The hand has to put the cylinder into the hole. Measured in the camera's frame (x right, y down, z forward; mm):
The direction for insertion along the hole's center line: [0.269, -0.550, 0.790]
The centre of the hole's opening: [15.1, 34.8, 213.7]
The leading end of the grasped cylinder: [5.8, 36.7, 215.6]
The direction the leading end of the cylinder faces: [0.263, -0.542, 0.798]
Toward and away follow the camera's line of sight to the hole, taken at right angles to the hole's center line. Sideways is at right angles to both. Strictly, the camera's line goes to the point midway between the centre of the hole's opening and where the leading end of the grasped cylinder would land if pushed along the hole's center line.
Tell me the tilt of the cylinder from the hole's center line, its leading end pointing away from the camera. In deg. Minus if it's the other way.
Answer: 1

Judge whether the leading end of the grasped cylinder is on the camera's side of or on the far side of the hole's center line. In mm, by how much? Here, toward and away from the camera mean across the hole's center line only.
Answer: 5 mm to the far side

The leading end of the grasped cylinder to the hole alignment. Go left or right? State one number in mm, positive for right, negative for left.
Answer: 8
